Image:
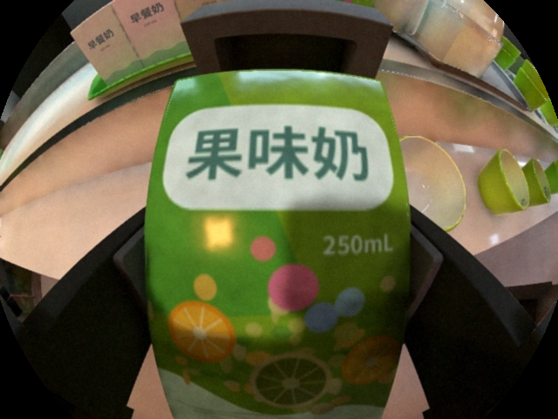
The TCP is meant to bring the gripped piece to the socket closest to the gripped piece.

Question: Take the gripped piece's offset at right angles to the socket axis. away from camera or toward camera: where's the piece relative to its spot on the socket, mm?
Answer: toward camera, 6.3 mm
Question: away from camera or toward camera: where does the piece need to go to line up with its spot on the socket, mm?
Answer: away from camera, 6.3 mm
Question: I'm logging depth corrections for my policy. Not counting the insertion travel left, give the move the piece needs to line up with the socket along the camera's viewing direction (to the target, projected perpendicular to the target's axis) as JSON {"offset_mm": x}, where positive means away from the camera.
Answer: {"offset_mm": 6.3}
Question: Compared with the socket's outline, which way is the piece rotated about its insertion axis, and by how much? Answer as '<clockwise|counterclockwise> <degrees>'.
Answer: clockwise 3
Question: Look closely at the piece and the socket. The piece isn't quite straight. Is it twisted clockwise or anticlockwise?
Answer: clockwise
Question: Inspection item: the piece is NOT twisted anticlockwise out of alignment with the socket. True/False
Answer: True
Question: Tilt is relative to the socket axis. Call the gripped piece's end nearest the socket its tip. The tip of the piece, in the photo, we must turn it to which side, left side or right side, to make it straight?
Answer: right
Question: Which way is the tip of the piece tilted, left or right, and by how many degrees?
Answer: Left, 6 degrees
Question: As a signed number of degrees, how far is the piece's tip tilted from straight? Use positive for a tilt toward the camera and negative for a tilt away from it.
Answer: +8°
